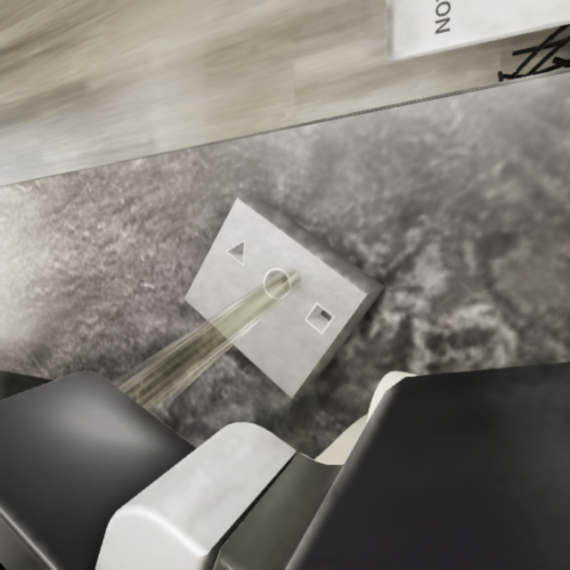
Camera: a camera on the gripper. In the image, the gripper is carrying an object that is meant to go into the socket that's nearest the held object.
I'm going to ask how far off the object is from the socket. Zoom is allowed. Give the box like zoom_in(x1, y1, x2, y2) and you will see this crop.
zoom_in(240, 240, 350, 350)
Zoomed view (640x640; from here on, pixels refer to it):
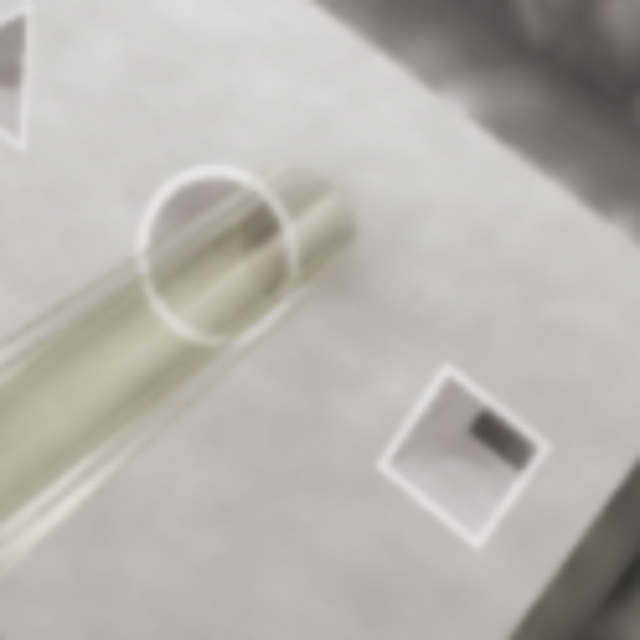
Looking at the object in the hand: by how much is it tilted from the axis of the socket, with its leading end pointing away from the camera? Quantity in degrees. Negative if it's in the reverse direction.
9
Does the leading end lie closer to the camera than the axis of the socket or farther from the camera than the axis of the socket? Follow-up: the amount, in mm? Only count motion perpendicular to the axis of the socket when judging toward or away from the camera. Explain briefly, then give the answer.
Leading end at [295, 226], socket at [216, 256]
Gap along the axis ≈ 1.5 mm
Pushed straight in, it lands at [302, 224]
Its miss has a component of 90.8 px closer to the camera
Scale that way ≈ 10.55 px/mm
Offset = 90.8 / 10.55 = 8.6 mm
Answer: Closer, 8.6 mm
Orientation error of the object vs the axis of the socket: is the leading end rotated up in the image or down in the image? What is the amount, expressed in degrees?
Up, 9 degrees
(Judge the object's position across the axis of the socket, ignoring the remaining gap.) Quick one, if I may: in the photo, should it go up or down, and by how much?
Down, 1.3 mm
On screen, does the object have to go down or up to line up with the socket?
Down
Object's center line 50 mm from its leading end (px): [79, 392]
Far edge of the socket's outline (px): [148, 268]
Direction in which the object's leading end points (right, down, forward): [0.28, -0.22, 0.93]
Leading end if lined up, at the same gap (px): [208, 258]
